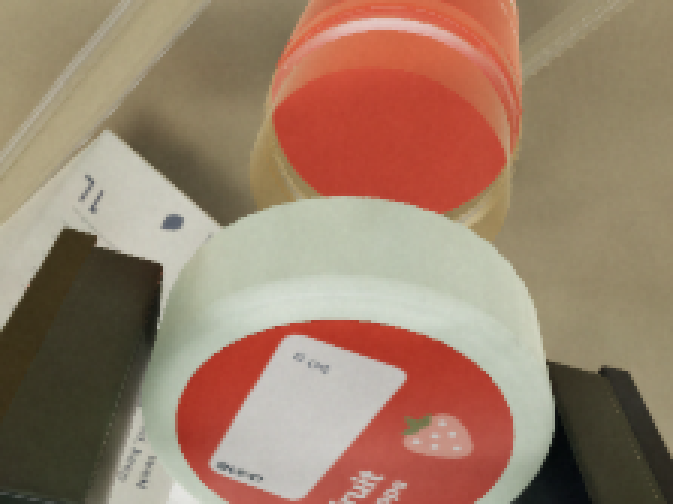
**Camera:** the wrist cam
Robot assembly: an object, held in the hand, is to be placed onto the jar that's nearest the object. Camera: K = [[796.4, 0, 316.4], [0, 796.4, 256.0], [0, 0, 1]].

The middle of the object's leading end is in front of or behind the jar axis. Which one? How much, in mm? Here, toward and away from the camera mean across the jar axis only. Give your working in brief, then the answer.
Leading end at (348, 346), jar at (376, 190)
Gap along the axis ≈ 35.9 mm
Pushed straight on, it lands at (375, 210)
Its miss has a component of 19.9 px away from the viewer
Scale that way ≈ 4.53 px/mm
Offset = 19.9 / 4.53 = 4.4 mm
Final answer: Behind, 4.4 mm
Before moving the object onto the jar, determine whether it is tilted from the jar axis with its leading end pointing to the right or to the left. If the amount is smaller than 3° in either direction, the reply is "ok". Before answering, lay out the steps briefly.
Leading end at (348, 346)
10 mm back along its center line: (346, 398)
If it were straight, that would be at (338, 396)
The difference has a component of 7.7 px to the right
At about 7.17 px/mm, that's 7.7 / 7.17 = 1.1 mm
Its rear end leans asin(1.1 / 10) = 6° that way, so its leading end points to the left
Final answer: Left
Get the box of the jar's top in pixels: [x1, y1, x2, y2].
[250, 68, 511, 290]
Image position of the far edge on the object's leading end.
(325, 459)
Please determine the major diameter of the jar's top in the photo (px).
263 px
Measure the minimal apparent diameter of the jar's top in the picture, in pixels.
219 px
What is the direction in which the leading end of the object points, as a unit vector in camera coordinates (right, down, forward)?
[0.06, -0.63, 0.78]
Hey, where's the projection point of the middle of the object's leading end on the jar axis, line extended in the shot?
(349, 325)
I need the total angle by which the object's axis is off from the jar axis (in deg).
6°
